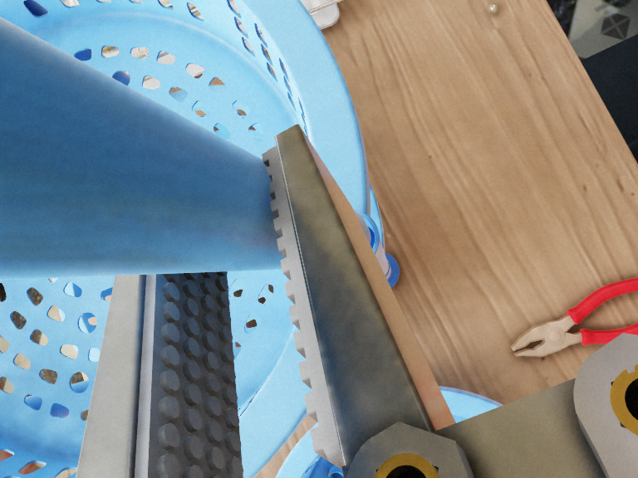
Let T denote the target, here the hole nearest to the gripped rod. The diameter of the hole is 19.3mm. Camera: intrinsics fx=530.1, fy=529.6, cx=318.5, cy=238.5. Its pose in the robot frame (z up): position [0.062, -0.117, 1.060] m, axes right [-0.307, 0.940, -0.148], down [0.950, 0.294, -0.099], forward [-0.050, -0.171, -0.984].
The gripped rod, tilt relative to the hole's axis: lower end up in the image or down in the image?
up
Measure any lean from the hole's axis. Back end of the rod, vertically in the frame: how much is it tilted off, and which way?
3°, down
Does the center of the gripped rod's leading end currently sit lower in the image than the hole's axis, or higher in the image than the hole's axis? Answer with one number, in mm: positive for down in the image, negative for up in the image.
0.4
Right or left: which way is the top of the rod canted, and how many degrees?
Left, 6 degrees
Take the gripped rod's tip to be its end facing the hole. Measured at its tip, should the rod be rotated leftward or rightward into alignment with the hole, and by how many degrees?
Leftward, 6°
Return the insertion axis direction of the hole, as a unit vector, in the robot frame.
[0.00, 0.00, -1.00]
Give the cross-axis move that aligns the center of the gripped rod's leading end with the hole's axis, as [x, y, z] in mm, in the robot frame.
[-0.4, -0.2, 0.0]
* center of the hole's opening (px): [349, 238]
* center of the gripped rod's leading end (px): [348, 238]
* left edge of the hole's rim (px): [323, 238]
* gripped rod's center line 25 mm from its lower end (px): [333, 235]
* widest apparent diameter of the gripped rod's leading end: 46 px
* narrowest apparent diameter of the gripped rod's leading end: 45 px
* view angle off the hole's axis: 8 degrees
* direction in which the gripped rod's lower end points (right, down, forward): [0.25, 0.05, 0.97]
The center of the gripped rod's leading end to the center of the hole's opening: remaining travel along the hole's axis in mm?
Hard to tell from nearly end-on: about 0 to 12 mm. A side view would settle it.
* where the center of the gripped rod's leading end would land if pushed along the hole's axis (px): [349, 239]
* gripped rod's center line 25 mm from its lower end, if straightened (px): [341, 230]
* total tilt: 7 degrees
